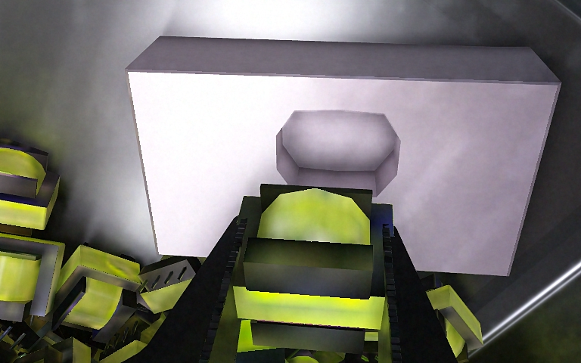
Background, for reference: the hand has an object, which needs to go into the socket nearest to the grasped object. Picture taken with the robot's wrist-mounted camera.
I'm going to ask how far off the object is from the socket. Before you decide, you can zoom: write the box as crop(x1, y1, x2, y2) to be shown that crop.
crop(200, 33, 530, 363)
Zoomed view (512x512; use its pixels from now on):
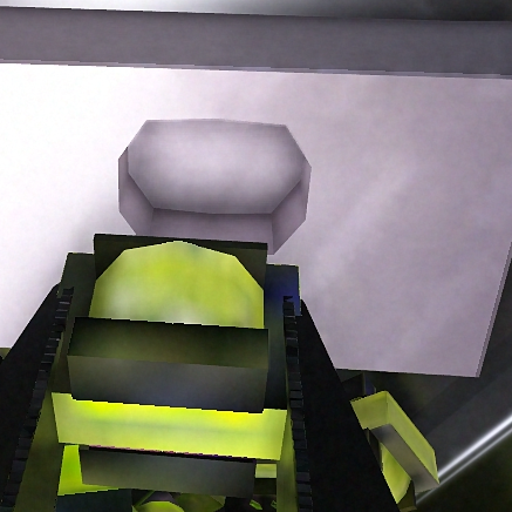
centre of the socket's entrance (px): (212, 189)
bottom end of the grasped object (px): (181, 284)
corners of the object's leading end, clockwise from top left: (68, 252), (298, 265), (291, 315), (73, 301)
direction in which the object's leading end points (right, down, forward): [0.11, -0.65, 0.75]
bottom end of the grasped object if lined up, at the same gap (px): (206, 297)
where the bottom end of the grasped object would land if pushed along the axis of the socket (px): (192, 178)

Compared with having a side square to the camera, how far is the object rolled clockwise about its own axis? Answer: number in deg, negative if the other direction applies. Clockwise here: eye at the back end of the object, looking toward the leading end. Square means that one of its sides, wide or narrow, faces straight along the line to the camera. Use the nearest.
-3

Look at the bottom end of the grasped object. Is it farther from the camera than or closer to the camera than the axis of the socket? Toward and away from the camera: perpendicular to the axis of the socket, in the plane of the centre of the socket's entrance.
closer

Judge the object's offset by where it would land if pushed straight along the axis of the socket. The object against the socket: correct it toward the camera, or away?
away

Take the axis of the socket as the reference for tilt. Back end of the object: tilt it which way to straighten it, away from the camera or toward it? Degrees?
Toward the camera, 9°

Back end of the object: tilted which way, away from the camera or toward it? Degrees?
Away from the camera, 9°
